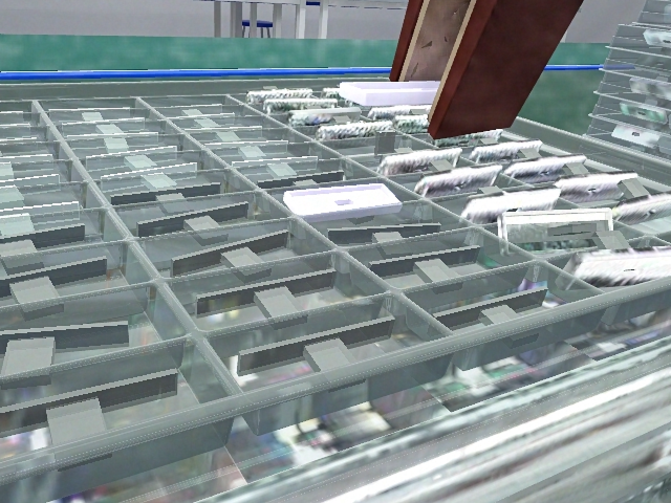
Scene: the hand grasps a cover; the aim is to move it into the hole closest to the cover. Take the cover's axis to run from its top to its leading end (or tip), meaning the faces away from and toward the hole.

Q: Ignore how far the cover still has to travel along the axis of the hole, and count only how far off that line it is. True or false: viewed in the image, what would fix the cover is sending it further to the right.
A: False
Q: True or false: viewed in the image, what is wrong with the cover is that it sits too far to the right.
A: True
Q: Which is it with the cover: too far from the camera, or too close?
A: Too close to the camera, 3.4 mm.
